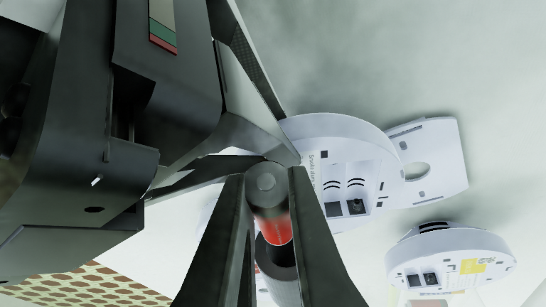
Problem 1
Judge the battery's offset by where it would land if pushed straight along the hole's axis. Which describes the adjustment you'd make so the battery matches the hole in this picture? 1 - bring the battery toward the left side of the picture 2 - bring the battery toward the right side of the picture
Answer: 2
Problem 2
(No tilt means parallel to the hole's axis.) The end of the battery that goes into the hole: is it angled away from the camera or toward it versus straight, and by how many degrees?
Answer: Away from the camera, 14°
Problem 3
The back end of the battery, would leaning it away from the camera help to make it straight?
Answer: Yes
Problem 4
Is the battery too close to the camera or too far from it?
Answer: Too far
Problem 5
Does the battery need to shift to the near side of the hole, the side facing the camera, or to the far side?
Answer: near
